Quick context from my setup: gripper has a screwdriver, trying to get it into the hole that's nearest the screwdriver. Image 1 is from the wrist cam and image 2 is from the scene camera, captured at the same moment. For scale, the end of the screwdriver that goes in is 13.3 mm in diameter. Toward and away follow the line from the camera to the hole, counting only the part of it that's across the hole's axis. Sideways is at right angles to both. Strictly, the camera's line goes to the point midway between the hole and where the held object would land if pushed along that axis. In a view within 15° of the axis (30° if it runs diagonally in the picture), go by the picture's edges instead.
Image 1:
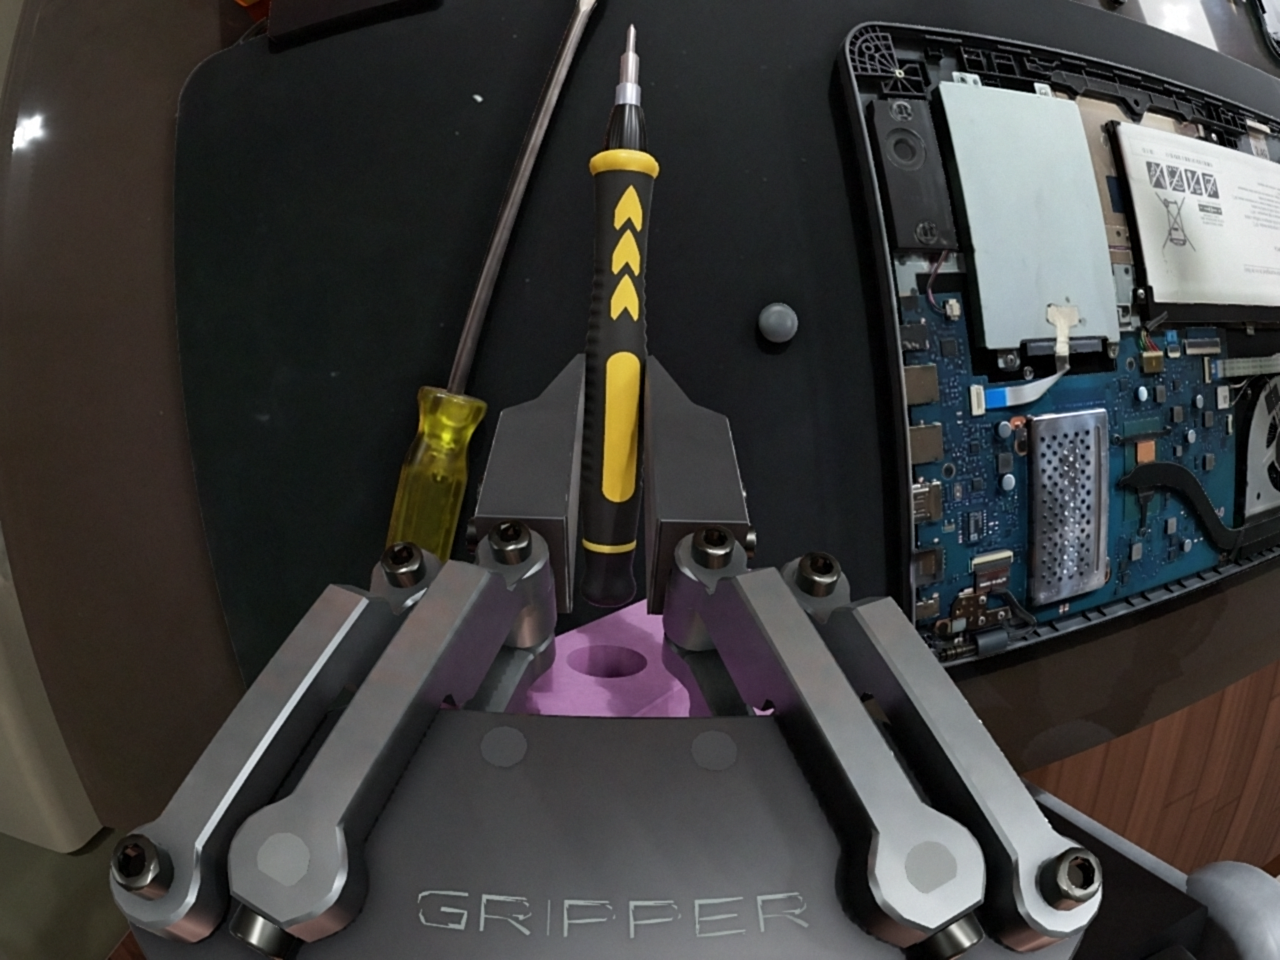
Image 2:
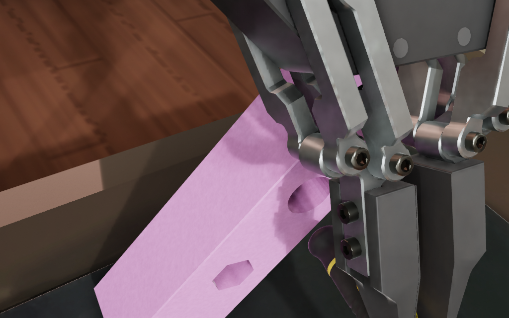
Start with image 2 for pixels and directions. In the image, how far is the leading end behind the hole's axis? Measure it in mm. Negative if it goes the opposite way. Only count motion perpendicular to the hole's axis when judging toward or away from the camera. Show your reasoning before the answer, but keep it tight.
Image 2: leading end at x=320, y=235, hole at x=309, y=195
Image 1: leading end at x=607, y=599, hole at x=606, y=660
Let g be the gap along the axis, d the offset away from image 2's camera, and s the offset to the right in image 2
s ≈ -5.2 mm
In image 2 it looks 13.7 mm out along the axis: 0.85 g + 0.52 d + 0.01 s = 13.7
In image 1 it looks -0.4 mm across the axis (right is positive): -0.56 d - 0.83 s = -0.4
Solving: g = 11.0 mm, d = 8.4 mm
So: +8.4
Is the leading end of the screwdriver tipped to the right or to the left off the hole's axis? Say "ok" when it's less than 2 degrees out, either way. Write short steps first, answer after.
Leading end at x=320, y=235
10 mm back along its center line: x=336, y=255
If it were straight, that would be at x=335, y=257
The difference has a component of 1.5 px to the right
At about 2.9 px/mm, that's 1.5 / 2.9 = 0.5 mm
Its back end leans asin(0.5 / 10) = 3° that way, so its leading end points to the left
So: Left
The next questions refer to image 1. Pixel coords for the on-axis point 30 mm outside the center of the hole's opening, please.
x=612, y=529
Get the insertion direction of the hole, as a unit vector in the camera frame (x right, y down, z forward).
[-0.05, 0.99, 0.13]
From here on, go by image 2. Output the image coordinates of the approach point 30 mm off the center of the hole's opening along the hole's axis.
x=356, y=259
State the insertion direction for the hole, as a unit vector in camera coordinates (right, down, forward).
[-0.44, -0.66, 0.61]
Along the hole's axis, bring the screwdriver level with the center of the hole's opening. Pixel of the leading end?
x=305, y=213
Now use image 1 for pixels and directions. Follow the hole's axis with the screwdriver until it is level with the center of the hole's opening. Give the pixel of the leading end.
x=605, y=643
